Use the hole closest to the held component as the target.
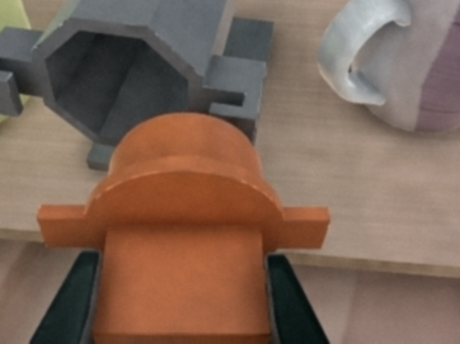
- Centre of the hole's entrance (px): (118, 92)
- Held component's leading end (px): (186, 161)
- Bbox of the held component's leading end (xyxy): [115, 110, 256, 203]
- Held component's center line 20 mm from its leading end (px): (184, 227)
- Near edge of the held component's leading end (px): (207, 113)
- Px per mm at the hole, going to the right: 3.6
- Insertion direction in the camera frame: [0.20, -0.68, 0.71]
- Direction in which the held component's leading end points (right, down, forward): [0.00, -0.68, 0.74]
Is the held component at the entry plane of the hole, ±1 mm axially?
No
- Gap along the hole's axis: 14.8 mm
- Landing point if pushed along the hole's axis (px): (197, 121)
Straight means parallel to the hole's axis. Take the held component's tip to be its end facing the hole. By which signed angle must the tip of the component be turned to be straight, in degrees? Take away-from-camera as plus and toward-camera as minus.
-4.4°
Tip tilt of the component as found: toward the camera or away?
As found, the tip is tilted 4.4° away from the camera.
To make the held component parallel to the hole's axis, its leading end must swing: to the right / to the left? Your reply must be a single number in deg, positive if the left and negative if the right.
-10.6
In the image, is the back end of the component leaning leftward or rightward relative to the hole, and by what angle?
Rightward, 10.6°
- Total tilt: 11.5°
